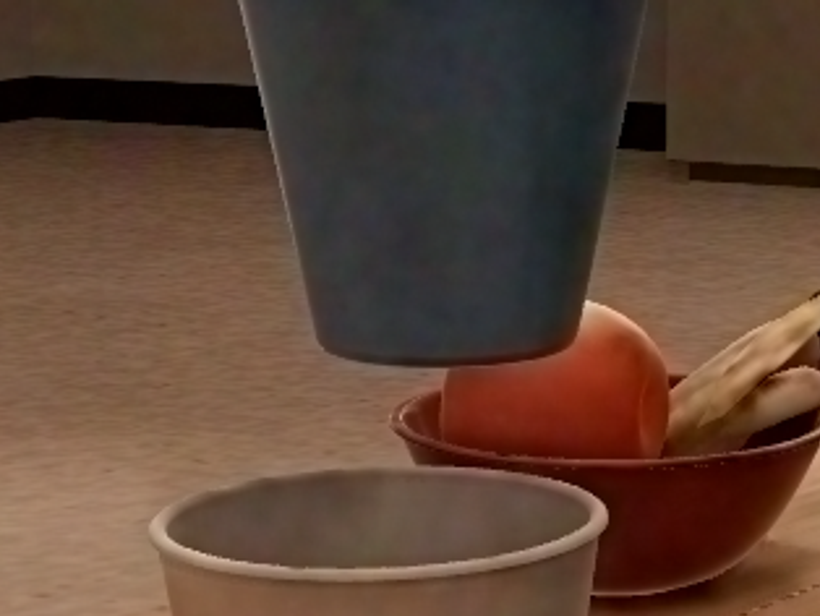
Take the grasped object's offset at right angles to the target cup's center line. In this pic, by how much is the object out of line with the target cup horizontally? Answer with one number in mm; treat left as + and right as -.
-14 mm
